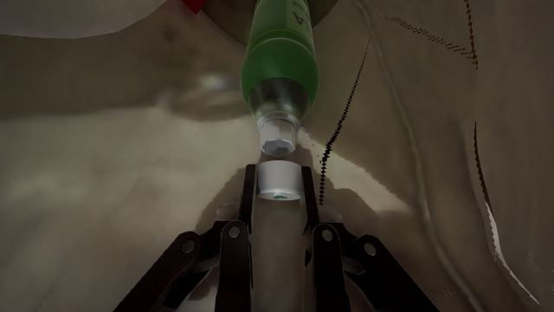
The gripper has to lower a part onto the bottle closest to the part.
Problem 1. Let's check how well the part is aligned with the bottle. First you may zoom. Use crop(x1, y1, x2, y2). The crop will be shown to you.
crop(220, 110, 320, 210)
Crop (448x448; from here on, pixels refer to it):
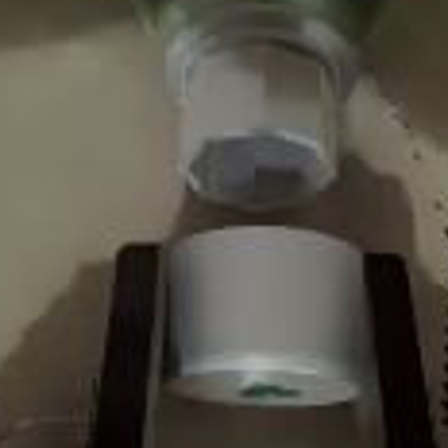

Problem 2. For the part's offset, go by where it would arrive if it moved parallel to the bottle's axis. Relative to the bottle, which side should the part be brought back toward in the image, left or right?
Left

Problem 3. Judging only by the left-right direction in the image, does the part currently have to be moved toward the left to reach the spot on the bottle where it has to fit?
Yes

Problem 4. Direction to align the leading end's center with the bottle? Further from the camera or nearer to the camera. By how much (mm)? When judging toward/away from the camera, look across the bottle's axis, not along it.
5.3 mm nearer

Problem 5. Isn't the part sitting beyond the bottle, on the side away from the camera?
Yes

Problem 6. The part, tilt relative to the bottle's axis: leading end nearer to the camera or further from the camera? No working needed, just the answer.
Nearer

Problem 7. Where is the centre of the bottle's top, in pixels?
(257, 172)

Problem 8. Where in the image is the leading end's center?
(268, 263)

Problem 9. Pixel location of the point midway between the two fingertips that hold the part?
(264, 287)

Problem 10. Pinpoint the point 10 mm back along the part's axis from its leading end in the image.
(265, 328)

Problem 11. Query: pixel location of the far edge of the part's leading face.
(266, 293)

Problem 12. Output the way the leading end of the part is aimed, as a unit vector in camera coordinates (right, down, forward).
[0.04, -0.91, 0.40]

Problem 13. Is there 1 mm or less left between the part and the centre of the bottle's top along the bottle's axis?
No

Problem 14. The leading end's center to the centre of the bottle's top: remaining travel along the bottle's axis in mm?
12.9 mm

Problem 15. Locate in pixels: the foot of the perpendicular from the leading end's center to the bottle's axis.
(254, 247)
